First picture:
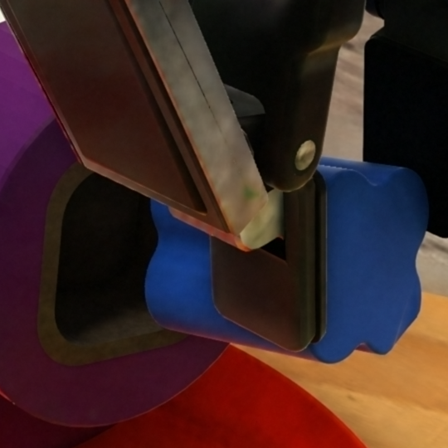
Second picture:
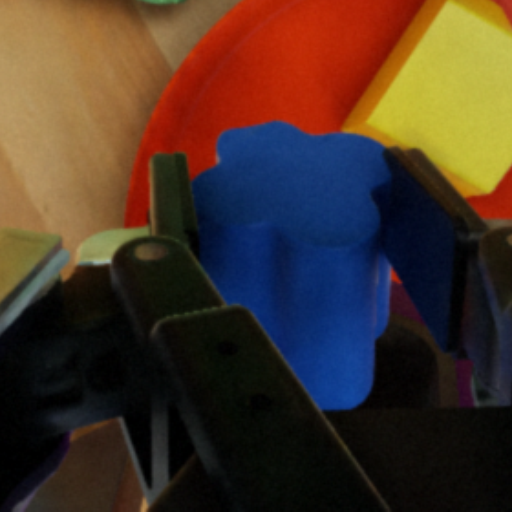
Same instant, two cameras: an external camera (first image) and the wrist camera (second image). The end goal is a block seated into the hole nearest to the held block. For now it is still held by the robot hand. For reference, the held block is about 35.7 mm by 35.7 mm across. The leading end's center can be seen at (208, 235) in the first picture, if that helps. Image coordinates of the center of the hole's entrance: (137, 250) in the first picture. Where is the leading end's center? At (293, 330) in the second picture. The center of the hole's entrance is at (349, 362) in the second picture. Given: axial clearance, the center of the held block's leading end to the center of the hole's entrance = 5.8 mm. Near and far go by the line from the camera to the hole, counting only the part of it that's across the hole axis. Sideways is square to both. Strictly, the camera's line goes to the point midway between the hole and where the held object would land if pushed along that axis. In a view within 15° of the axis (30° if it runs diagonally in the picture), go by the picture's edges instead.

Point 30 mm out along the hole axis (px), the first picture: (235, 307)
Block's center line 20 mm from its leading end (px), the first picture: (287, 250)
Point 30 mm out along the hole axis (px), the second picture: (379, 239)
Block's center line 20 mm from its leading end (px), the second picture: (292, 256)
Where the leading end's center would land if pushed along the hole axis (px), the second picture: (288, 353)
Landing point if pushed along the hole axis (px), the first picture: (189, 225)
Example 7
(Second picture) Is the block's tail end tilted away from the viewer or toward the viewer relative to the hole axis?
Toward
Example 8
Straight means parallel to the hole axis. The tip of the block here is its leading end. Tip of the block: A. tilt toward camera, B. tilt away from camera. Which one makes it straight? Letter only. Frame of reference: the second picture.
A
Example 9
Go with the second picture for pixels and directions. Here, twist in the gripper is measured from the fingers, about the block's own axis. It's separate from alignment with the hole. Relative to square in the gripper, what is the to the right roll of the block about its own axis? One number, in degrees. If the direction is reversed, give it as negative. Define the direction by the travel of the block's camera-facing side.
-26
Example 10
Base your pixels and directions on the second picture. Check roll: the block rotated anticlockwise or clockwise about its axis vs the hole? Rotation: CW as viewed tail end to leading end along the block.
Clockwise
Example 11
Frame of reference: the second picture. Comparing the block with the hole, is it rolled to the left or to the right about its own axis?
Left
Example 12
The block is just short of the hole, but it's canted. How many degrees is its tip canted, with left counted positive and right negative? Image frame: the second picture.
-9°
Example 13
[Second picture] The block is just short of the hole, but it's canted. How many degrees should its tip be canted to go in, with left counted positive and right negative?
+9°
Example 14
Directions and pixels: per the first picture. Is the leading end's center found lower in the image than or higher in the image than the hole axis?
Higher
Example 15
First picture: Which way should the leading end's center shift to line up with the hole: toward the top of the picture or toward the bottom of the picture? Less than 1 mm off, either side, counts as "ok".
Down
